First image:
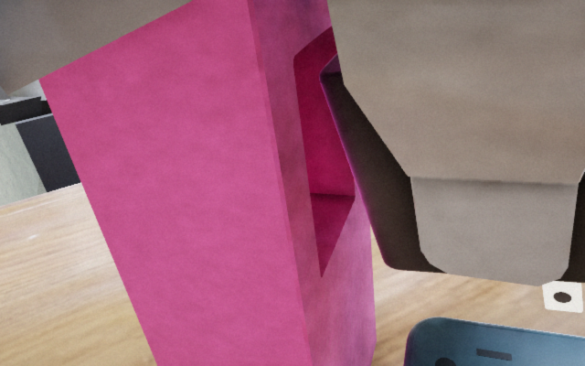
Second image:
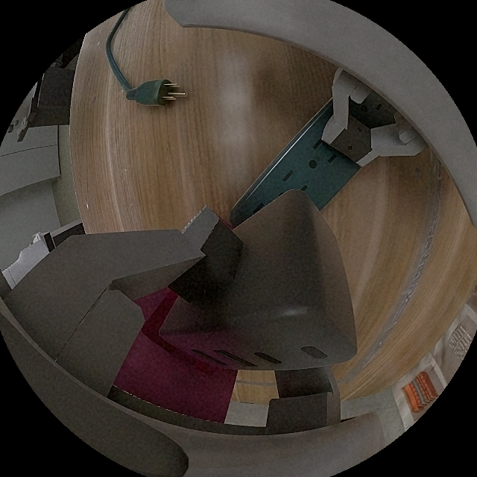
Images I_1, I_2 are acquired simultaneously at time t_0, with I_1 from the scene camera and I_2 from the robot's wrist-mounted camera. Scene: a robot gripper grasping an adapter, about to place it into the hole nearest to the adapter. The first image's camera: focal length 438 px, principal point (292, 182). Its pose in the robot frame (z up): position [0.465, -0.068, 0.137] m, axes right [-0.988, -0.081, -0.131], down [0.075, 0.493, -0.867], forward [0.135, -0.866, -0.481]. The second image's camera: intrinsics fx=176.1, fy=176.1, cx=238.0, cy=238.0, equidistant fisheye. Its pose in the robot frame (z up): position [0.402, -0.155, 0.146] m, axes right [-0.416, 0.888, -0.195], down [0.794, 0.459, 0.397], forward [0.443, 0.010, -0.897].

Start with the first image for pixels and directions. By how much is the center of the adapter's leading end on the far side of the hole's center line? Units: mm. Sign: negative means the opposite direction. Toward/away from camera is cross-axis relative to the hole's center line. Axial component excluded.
-0.1
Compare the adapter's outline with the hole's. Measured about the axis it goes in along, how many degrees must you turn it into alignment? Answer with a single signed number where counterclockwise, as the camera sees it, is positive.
-6.3 degrees
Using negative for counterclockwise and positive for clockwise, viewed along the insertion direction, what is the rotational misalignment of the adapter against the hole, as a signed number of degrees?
-6.3°
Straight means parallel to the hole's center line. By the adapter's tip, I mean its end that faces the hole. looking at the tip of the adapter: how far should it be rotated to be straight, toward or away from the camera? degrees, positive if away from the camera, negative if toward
-12.6°
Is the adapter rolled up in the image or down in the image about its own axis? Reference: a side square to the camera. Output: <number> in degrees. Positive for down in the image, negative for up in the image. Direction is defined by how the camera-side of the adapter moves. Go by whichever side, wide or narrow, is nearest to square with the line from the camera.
+29.6
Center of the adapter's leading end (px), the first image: (370, 145)
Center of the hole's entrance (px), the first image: (332, 145)
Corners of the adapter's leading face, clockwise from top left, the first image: (361, 23), (409, 190), (379, 264), (310, 76)
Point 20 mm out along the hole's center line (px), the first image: (428, 148)
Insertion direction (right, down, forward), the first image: [-0.93, -0.06, 0.35]
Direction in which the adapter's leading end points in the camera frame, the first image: [-0.83, 0.04, 0.56]
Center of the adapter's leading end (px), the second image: (207, 308)
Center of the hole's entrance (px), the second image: (198, 315)
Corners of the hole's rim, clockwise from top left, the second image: (190, 265), (236, 301), (212, 377), (139, 331)
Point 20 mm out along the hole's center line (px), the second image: (224, 295)
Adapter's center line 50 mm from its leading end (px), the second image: (324, 263)
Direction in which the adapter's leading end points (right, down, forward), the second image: [-0.68, 0.46, 0.57]
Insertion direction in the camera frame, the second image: [-0.63, 0.65, 0.43]
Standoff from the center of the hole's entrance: 8.3 mm
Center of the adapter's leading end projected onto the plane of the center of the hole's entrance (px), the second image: (198, 315)
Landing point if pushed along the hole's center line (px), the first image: (331, 144)
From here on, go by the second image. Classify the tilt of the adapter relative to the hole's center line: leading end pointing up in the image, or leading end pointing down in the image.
Up
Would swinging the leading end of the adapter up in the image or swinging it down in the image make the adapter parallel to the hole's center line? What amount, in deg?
Down, 11.9 degrees
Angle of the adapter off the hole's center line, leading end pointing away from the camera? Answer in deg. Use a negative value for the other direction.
+7.8
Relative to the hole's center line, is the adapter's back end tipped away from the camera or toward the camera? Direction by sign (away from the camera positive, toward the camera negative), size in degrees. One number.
-7.8
